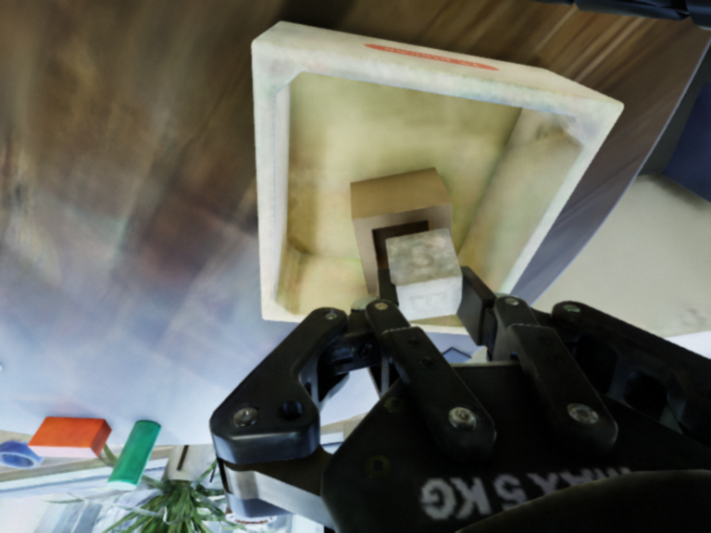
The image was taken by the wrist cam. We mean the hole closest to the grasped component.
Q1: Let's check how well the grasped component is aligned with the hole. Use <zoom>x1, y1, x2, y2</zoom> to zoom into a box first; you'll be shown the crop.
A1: <zoom>360, 150, 510, 300</zoom>
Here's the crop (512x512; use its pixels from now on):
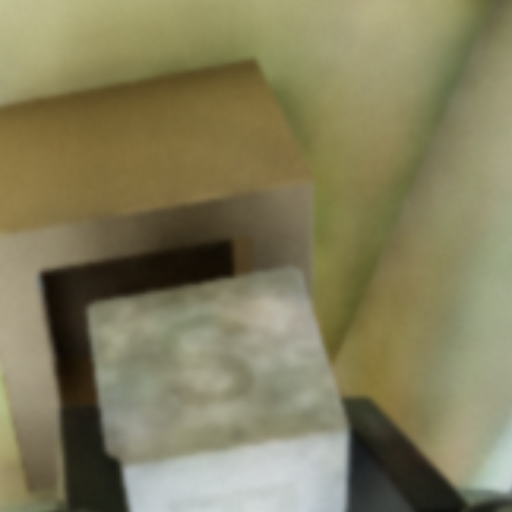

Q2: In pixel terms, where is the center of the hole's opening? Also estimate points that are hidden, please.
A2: (152, 338)

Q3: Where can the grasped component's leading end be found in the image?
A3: (199, 353)

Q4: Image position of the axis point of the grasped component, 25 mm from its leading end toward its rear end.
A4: (228, 486)

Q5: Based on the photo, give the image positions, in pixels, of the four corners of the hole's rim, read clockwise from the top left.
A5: (35, 271), (252, 235), (258, 399), (64, 429)

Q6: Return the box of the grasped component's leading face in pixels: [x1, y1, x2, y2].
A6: [85, 262, 302, 431]

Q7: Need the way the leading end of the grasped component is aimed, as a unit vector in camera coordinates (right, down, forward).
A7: [-0.03, -0.75, 0.66]

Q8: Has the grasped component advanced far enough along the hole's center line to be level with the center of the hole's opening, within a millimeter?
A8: no

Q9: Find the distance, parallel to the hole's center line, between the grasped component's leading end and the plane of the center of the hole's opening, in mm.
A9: 6 mm

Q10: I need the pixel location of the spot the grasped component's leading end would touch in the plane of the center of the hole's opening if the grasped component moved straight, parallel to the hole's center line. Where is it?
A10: (192, 328)

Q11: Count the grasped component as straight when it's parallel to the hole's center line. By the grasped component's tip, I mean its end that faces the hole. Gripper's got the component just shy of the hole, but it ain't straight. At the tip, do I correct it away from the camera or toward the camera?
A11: Away

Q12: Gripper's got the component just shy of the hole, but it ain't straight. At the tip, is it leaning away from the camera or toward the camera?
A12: Toward

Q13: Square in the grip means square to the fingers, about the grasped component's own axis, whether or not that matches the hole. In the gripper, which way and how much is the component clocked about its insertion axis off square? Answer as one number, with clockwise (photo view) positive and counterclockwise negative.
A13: -12.5°

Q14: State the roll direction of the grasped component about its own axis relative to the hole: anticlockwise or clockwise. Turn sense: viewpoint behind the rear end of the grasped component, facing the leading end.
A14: anticlockwise

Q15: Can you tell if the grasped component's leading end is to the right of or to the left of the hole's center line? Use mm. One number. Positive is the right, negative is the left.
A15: 6

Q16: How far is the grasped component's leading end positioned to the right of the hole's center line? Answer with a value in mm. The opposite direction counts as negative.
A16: 6

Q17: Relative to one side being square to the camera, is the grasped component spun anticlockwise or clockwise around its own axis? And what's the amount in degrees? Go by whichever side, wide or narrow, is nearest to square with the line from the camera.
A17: clockwise, 3.6 degrees
